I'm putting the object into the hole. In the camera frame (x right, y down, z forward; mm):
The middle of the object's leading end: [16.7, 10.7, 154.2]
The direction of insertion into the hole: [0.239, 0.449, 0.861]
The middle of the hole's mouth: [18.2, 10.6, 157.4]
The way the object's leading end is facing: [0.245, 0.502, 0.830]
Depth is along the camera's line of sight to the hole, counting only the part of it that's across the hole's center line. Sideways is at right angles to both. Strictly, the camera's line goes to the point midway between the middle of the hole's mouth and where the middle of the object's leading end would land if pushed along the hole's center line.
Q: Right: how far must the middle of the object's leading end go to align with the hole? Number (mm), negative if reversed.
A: +1.2
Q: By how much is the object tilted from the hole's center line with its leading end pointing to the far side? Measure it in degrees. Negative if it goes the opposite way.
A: -3
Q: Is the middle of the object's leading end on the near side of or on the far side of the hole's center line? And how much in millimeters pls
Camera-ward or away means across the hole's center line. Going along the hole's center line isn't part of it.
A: near side, 1.3 mm
